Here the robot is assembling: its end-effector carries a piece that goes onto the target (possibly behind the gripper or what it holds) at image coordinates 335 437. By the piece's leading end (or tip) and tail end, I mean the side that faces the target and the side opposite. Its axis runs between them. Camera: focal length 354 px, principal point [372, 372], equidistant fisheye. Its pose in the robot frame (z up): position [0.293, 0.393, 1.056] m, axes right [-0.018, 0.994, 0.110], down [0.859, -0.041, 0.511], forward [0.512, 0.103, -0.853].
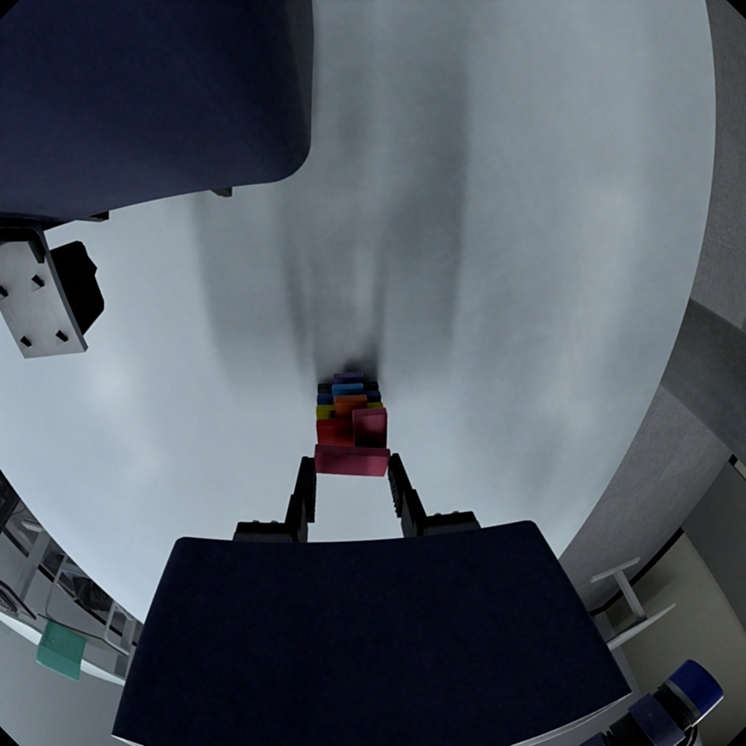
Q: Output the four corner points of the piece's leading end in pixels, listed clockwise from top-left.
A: [315, 442], [390, 447], [383, 468], [312, 464]
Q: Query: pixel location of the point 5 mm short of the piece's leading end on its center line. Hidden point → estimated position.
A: [351, 463]
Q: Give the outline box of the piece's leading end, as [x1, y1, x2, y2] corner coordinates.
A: [312, 442, 390, 468]
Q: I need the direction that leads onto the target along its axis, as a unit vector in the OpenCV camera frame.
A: [-0.11, -0.51, 0.85]
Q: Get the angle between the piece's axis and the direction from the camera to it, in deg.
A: 51°
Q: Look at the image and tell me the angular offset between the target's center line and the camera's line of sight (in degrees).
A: 41°
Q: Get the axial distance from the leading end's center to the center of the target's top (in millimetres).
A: 15.1 mm
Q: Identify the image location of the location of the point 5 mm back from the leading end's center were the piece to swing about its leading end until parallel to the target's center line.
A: [351, 462]
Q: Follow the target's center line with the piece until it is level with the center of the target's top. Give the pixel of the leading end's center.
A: [349, 439]
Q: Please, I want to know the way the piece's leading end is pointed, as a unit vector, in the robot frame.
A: [-0.11, 0.02, -0.99]
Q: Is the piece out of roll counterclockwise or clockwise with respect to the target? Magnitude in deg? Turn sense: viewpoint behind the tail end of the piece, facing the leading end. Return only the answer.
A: Clockwise, 9°
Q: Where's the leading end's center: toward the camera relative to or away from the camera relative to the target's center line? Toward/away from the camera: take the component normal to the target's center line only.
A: Away
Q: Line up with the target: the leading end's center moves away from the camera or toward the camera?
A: Toward
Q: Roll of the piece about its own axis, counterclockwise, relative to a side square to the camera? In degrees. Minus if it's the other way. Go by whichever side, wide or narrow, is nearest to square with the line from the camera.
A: -11
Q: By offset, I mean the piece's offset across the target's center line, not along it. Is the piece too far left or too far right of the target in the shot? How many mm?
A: Right, 8.3 mm
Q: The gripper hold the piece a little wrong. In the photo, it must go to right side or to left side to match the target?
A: Left side
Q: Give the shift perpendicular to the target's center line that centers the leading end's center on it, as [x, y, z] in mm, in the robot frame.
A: [-2.5, -8.3, 0.0]
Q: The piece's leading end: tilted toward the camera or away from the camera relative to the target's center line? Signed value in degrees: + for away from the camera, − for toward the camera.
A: -6
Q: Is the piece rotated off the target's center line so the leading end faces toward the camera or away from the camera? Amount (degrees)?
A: Toward, 6°
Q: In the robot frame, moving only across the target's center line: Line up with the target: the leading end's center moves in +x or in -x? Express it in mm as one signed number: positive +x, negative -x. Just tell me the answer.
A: -2.5
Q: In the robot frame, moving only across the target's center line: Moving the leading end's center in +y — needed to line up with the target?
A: No
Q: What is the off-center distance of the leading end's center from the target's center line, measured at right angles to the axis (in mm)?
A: 8.7 mm
